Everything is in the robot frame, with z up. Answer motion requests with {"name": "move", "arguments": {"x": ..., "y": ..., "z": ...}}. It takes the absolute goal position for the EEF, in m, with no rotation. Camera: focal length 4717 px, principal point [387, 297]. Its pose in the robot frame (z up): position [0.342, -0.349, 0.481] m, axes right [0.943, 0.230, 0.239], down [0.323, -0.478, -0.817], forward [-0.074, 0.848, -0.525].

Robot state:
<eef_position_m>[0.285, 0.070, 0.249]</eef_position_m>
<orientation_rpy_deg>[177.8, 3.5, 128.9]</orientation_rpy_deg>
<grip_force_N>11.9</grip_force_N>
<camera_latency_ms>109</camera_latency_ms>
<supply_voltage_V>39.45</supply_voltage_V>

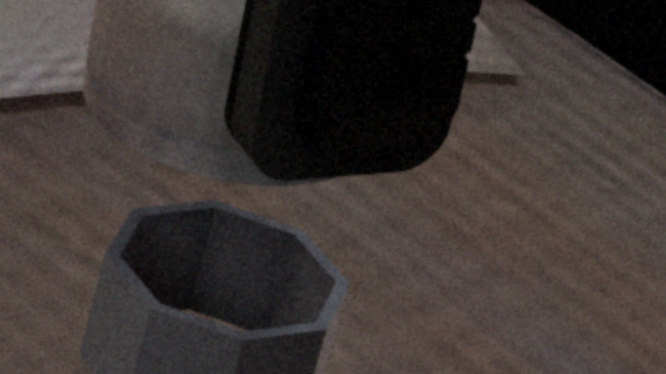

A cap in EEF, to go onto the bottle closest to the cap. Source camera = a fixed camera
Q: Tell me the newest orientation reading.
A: [177.8, 3.5, 128.9]
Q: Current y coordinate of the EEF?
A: 0.070 m
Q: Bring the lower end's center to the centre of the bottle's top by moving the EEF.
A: {"name": "move", "arguments": {"x": 0.289, "y": 0.067, "z": 0.232}}
